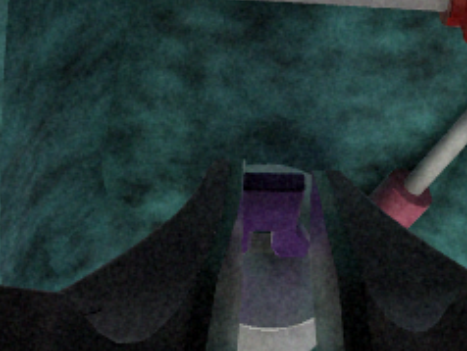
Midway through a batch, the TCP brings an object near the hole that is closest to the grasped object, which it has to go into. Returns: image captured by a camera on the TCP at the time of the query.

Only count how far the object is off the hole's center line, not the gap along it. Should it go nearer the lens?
No
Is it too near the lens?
Yes
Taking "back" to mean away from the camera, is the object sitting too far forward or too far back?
too far forward
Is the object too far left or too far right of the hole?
left
